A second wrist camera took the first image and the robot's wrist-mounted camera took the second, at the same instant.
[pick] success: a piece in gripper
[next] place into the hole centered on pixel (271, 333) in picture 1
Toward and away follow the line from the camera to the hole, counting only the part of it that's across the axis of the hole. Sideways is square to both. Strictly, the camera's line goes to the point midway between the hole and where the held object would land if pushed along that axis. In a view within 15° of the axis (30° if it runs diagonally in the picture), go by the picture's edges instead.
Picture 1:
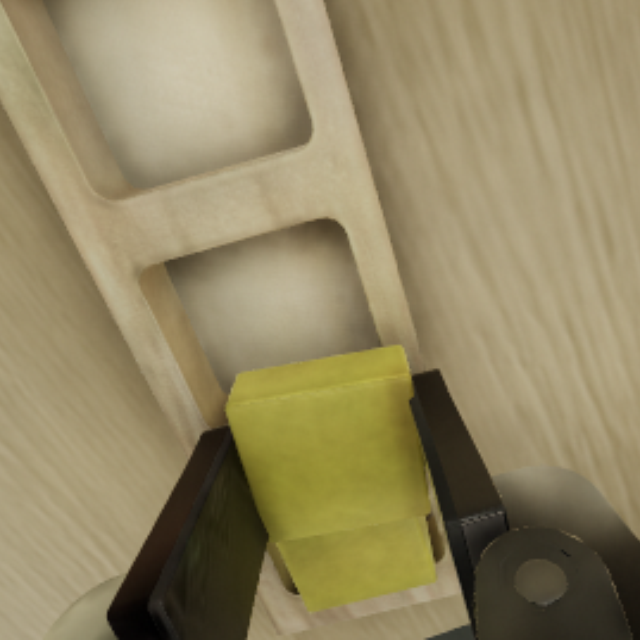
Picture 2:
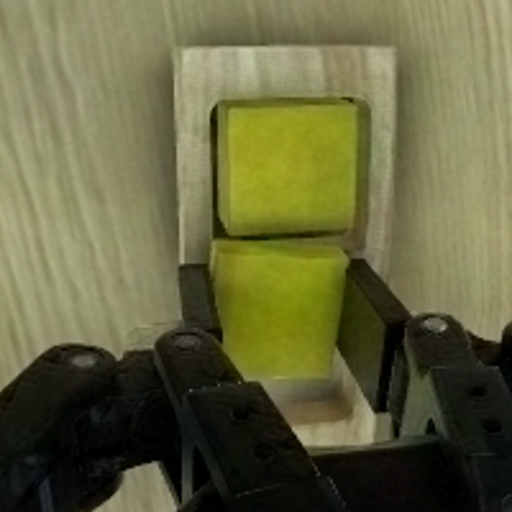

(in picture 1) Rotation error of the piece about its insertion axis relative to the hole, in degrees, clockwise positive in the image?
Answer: +6.1
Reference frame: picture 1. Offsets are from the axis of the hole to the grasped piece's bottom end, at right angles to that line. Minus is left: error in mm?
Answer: 15.1 mm
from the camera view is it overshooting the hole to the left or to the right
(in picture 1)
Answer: to the right
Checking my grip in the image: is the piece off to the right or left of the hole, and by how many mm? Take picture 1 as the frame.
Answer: Right, 15.1 mm
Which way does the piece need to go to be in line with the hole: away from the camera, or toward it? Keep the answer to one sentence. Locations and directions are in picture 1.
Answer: It needs to go toward the camera.
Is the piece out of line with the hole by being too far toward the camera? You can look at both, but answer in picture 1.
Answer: No
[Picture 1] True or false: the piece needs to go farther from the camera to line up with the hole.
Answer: False
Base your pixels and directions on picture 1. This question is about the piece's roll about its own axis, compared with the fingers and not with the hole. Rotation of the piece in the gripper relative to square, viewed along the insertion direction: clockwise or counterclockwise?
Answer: Clockwise
